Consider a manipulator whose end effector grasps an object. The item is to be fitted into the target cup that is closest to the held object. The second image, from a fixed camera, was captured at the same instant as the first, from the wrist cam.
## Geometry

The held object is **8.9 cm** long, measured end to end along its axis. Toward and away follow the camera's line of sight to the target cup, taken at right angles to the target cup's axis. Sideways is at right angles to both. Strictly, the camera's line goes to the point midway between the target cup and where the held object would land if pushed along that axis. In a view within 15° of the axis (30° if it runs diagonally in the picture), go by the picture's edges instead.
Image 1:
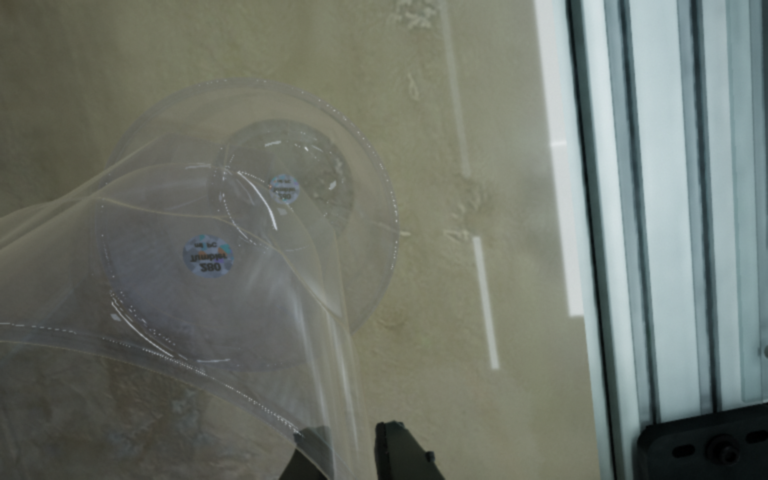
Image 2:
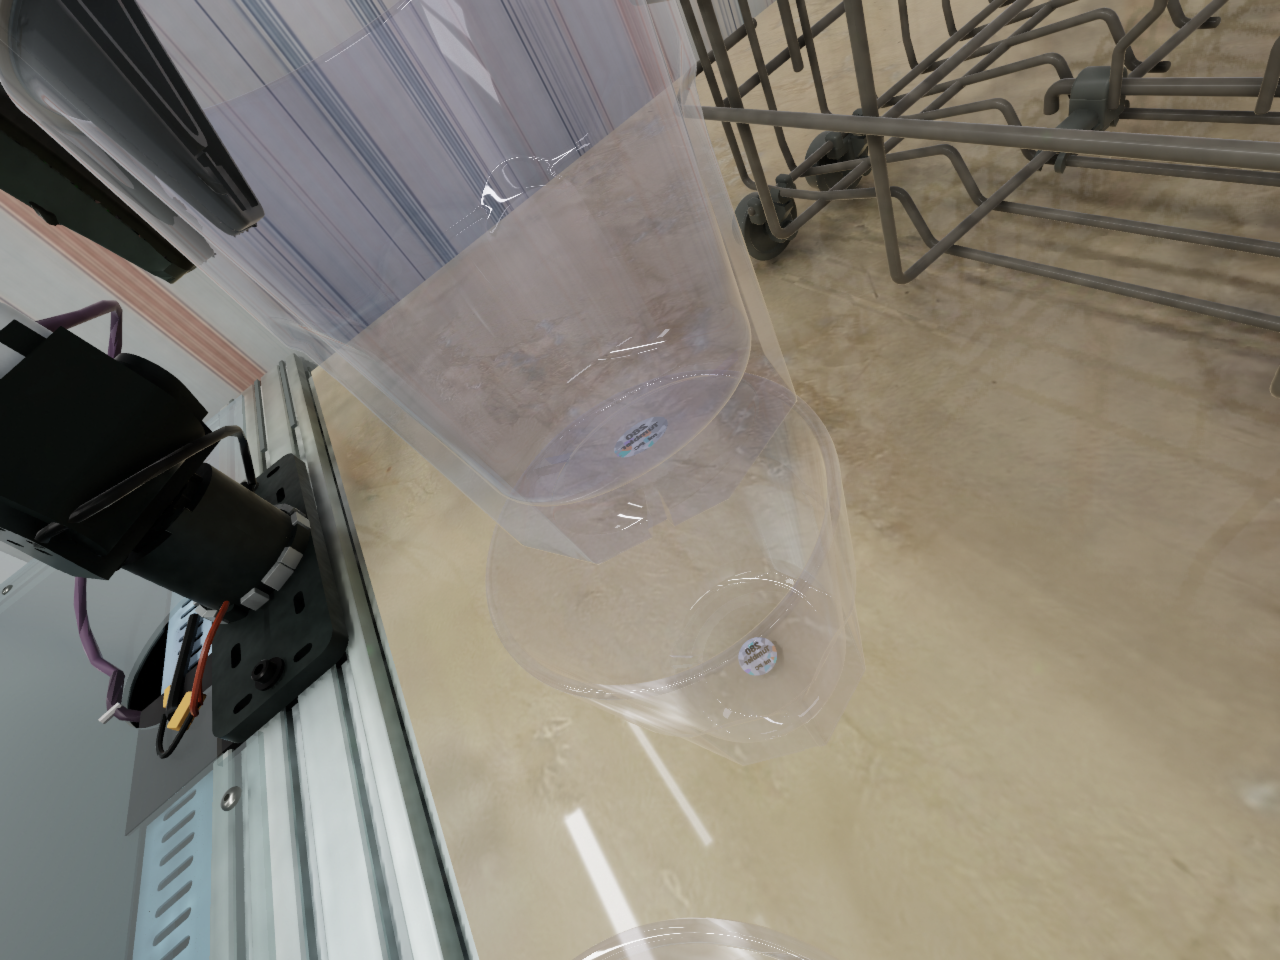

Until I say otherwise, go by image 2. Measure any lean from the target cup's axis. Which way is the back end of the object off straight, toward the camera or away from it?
Away from the camera, by 14.7°.
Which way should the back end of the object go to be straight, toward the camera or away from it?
Toward the camera, by 14.7°.
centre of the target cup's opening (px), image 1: [248, 233]
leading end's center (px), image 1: [210, 250]
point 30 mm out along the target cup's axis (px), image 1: [226, 261]
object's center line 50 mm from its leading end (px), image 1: [152, 382]
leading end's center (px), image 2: [648, 448]
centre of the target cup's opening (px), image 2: [643, 505]
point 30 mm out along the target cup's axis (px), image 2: [573, 414]
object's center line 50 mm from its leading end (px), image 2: [499, 223]
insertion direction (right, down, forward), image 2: [0.43, 0.59, 0.69]
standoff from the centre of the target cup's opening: 11.2 mm
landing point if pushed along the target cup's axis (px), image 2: [669, 479]
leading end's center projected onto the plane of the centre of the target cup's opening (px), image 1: [220, 240]
